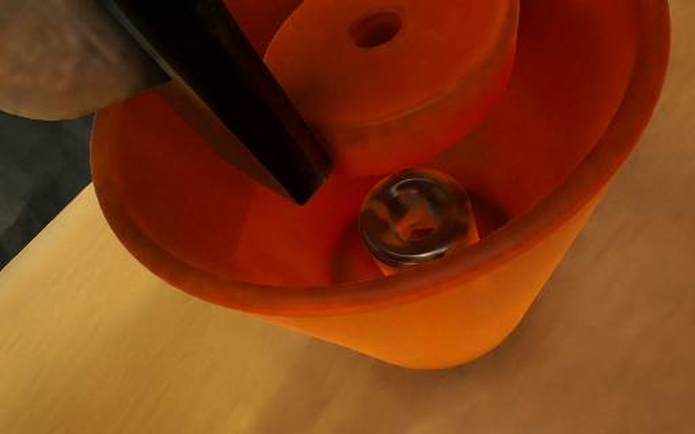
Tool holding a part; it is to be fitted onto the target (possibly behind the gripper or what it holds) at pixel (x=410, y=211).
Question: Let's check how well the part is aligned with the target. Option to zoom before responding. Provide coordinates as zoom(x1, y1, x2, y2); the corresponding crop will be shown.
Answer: zoom(310, 30, 690, 410)
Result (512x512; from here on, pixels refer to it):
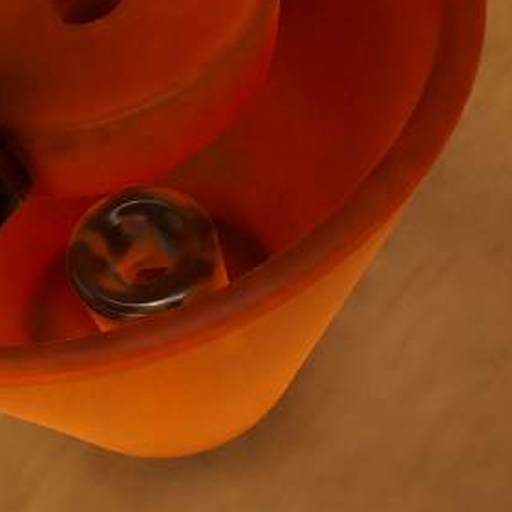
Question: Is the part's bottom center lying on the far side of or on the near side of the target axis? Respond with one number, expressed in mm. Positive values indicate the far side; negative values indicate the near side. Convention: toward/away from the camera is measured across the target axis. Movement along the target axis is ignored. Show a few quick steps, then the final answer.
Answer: Bottom at (105, 67), target at (136, 244)
Gap along the axis ≈ 42.4 mm
Pushed straight on, it lands at (161, 245)
Its miss has a component of 8.9 px to the near side
Scale that way ≈ 4.93 px/mm
Offset = 8.9 / 4.93 = 1.8 mm
Answer: -1.8
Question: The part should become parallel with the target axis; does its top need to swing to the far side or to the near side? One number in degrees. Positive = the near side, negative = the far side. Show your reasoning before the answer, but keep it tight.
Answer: If it were straight, the part would be seen about 48° from end-on
It's seen about 49° from end-on
Its top leans 49 - 48 = 1° to the far side, so its bottom points to the near side
Answer: 1
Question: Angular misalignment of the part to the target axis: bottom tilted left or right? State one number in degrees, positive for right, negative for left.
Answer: 3
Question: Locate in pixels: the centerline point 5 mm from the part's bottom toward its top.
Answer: (92, 33)
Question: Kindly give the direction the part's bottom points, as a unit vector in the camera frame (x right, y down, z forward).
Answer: [0.35, 0.49, 0.80]
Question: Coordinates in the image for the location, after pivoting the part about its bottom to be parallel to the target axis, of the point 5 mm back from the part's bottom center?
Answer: (95, 33)
